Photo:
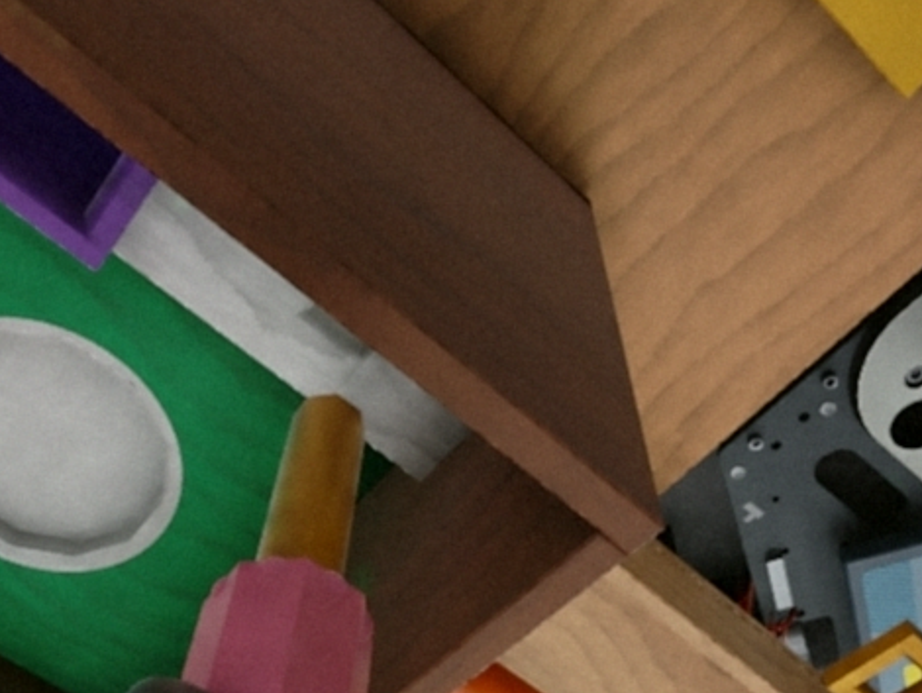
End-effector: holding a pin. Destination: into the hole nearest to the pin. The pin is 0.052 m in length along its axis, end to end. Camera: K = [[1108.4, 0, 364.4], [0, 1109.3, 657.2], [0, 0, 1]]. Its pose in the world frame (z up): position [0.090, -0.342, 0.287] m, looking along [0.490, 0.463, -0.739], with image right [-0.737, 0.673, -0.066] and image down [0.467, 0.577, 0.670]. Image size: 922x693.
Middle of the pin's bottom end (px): [332, 408]
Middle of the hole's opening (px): [354, 310]
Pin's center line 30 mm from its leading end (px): [288, 628]
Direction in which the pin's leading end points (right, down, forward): [0.08, -0.67, 0.74]
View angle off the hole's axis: 25°

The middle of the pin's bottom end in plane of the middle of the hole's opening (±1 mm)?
No
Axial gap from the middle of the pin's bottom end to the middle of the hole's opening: 27.6 mm
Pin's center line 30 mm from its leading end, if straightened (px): [294, 629]
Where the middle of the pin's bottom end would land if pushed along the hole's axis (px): [355, 278]

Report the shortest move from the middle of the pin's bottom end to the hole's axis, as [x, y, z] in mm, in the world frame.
[2.5, 2.5, 0.0]

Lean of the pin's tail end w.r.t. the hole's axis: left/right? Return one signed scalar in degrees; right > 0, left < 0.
-1

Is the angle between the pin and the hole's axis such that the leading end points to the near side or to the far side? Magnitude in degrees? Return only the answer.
0°

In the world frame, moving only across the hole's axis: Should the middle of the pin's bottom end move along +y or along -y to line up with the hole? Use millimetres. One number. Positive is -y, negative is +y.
-2.5

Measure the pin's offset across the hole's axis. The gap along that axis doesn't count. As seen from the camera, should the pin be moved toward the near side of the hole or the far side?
far

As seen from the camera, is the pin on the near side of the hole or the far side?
near

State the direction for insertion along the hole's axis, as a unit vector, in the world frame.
[0.00, 0.00, -1.00]

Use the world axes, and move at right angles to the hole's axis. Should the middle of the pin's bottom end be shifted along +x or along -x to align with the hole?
+x
